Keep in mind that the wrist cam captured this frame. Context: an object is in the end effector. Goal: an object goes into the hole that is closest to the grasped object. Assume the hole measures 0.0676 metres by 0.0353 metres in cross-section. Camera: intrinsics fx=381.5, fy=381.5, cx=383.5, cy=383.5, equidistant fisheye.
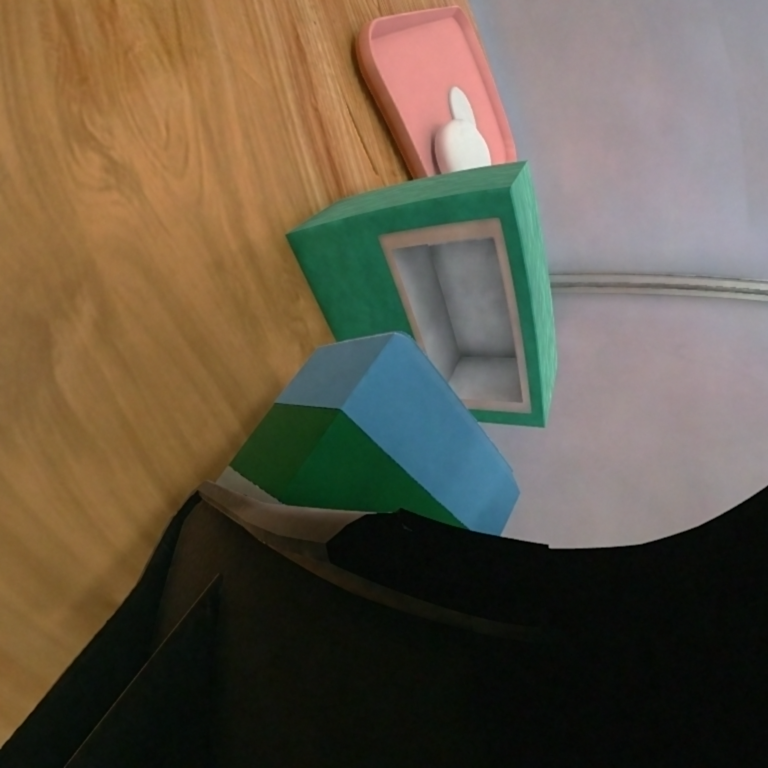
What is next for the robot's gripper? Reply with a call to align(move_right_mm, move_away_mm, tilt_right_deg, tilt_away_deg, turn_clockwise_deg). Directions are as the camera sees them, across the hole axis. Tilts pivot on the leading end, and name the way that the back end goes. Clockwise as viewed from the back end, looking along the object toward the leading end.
align(-2.7, 3.1, 4, -13, 16)
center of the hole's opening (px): (464, 330)
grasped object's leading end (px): (434, 411)
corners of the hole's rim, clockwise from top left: (390, 249), (493, 236), (523, 402), (441, 397)
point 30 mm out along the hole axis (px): (435, 388)
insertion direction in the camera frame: [0.43, -0.67, 0.61]
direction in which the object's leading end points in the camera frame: [0.51, -0.75, 0.41]
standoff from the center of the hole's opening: 40 mm
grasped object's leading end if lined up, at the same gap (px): (422, 413)
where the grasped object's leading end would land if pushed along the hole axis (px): (473, 328)
